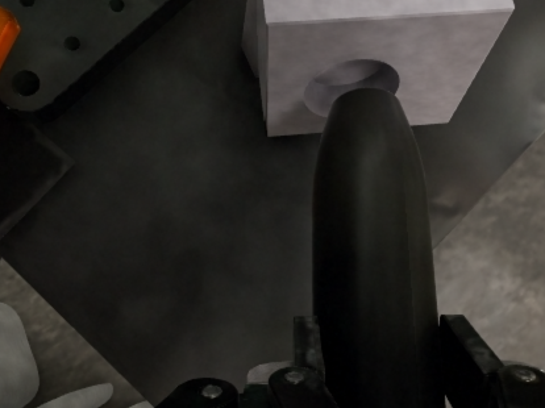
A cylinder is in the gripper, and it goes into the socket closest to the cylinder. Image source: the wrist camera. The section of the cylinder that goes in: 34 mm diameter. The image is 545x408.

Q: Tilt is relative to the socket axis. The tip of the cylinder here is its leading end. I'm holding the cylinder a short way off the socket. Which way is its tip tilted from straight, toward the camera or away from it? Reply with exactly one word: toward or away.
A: away

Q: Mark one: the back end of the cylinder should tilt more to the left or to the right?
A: right

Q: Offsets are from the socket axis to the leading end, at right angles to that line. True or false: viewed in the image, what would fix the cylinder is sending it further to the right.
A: False

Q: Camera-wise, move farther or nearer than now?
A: Farther

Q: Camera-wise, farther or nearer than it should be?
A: Nearer
